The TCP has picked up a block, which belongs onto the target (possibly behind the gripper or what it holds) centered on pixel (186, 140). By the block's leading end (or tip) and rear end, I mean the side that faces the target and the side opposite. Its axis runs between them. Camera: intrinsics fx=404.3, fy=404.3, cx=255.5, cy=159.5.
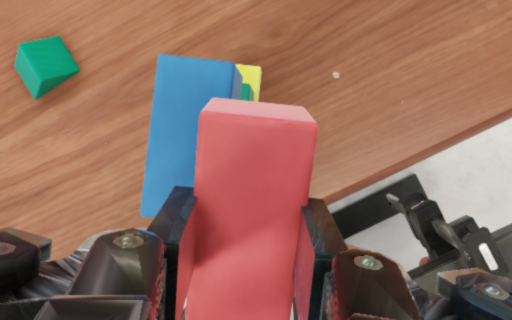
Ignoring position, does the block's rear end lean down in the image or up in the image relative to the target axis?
down
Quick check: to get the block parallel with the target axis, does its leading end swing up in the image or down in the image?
down
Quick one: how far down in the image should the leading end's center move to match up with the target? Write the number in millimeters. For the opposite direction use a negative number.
-17.3
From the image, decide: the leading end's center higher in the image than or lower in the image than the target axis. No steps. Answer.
lower
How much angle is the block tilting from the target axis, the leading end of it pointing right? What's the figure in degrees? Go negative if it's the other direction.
-4
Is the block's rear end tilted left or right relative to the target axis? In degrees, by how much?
right, 4°
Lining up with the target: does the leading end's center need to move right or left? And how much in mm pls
left, 23.8 mm
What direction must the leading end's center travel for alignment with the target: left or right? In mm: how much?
left, 23.8 mm
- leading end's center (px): (248, 192)
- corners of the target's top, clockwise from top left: (156, 52), (235, 61), (215, 227), (138, 217)
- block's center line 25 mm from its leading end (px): (247, 224)
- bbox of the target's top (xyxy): [138, 52, 235, 227]
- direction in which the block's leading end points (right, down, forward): [-0.01, -0.27, 0.96]
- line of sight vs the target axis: 14°
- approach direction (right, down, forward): [0.07, -0.03, 1.00]
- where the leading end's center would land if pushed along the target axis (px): (251, 188)
